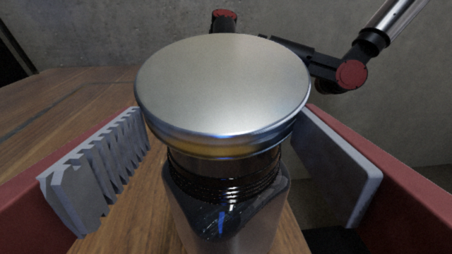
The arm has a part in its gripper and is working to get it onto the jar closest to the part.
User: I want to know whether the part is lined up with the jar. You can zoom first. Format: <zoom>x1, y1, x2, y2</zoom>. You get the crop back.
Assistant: <zoom>110, 0, 350, 240</zoom>
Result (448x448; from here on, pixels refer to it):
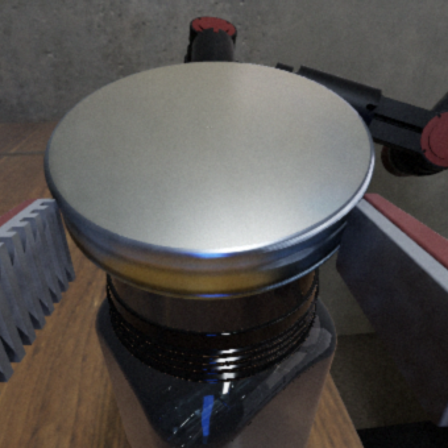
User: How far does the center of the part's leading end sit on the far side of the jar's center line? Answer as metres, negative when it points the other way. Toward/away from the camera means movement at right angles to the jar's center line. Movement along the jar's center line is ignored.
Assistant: -0.0075
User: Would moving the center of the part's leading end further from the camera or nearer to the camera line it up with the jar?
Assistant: further
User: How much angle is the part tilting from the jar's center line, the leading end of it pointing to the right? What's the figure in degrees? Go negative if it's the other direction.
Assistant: 1.0
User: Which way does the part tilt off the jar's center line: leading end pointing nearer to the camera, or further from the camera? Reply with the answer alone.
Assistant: further
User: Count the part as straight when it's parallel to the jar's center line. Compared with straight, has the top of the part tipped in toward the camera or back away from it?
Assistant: It has tipped 16.6 degrees in toward the camera.
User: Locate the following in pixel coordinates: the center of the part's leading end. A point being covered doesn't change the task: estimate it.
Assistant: [212, 176]
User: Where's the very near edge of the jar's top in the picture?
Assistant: [213, 336]
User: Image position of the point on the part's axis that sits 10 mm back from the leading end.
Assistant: [212, 147]
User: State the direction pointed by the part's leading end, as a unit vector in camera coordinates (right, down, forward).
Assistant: [0.02, 0.64, 0.77]
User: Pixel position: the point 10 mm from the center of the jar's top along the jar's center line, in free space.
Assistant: [212, 230]
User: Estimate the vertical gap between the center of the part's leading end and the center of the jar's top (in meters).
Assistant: 0.0335
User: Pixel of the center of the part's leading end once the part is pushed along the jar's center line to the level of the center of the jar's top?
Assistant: [213, 265]
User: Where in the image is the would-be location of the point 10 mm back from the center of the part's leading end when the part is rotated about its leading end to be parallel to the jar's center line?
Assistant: [212, 142]
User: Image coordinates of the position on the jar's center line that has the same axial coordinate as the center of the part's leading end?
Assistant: [211, 166]
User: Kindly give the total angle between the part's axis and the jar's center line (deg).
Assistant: 16.6
